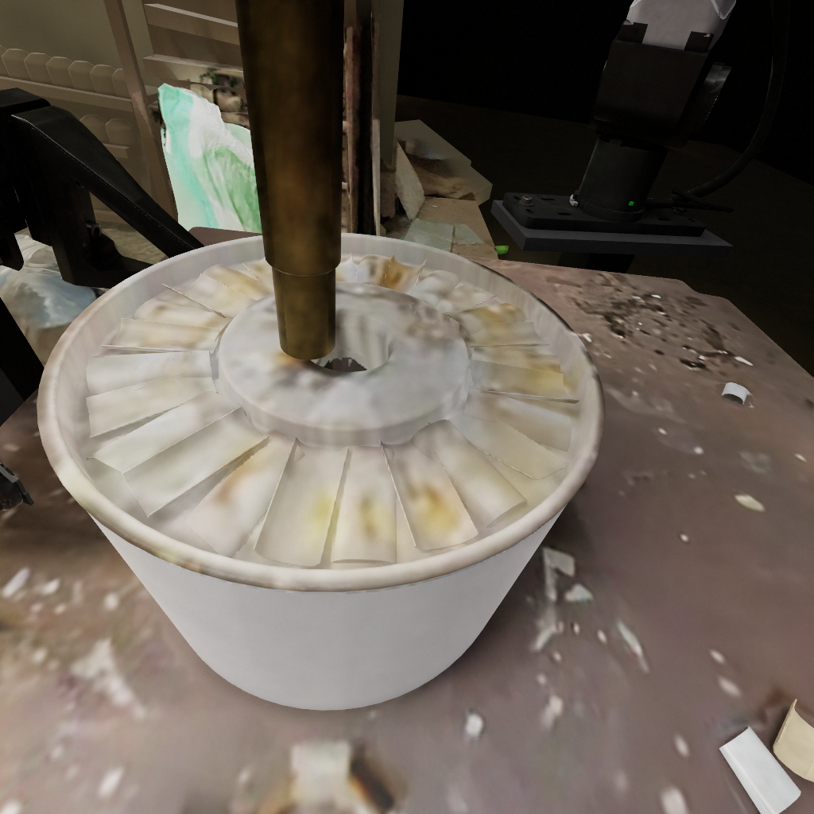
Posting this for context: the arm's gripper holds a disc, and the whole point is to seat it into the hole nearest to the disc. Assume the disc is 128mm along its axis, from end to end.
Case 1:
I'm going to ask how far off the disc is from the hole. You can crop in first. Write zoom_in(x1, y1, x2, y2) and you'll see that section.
zoom_in(100, 130, 490, 520)
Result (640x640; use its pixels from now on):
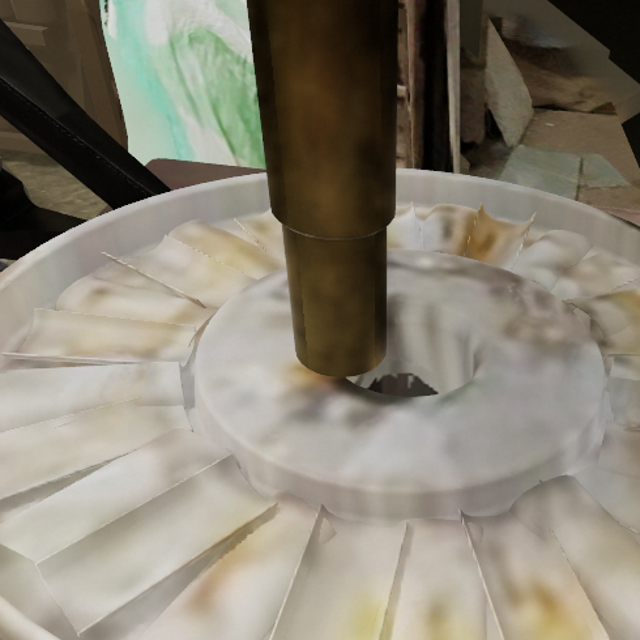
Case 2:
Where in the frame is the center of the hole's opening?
(408, 344)
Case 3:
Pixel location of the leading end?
(341, 350)
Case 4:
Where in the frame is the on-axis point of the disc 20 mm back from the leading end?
(335, 223)
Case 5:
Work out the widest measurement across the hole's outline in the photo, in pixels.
158
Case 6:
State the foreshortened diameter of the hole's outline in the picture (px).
91
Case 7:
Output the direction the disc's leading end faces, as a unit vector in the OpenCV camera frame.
[-0.12, 0.72, 0.69]
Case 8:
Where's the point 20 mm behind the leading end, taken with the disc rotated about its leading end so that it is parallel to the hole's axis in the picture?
(333, 223)
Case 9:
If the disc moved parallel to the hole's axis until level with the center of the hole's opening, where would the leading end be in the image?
(342, 368)
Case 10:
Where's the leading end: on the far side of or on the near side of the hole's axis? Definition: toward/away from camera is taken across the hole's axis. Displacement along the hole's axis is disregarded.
Near side
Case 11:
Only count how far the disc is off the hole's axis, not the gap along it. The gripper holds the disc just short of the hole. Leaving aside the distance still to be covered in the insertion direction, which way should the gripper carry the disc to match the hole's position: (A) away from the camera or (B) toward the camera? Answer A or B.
A
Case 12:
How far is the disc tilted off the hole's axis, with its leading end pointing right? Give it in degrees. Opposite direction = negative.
-1
